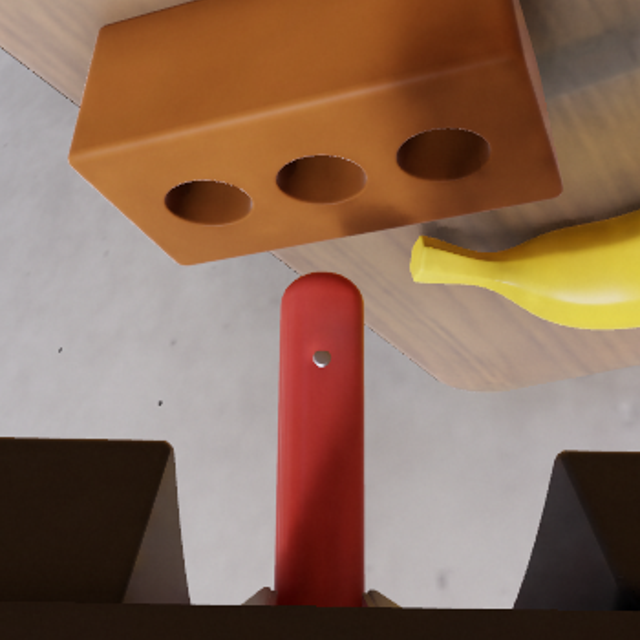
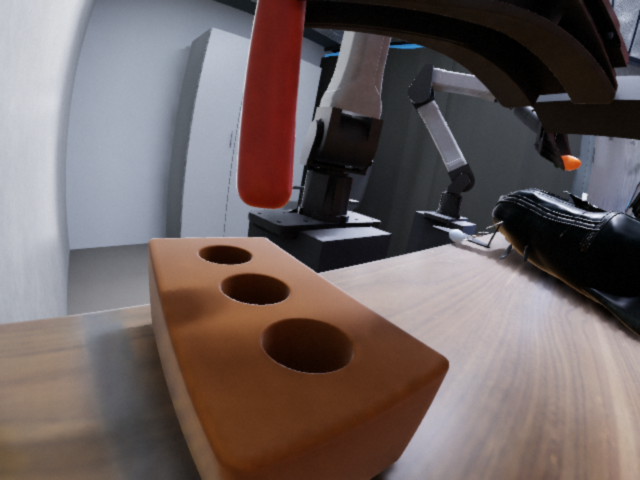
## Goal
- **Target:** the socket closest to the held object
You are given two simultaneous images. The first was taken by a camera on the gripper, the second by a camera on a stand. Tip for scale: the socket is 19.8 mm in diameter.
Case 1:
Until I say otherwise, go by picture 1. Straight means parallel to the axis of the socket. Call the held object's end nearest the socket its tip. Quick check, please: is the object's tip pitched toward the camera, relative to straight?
Yes

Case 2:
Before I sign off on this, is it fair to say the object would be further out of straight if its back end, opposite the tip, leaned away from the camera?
Yes
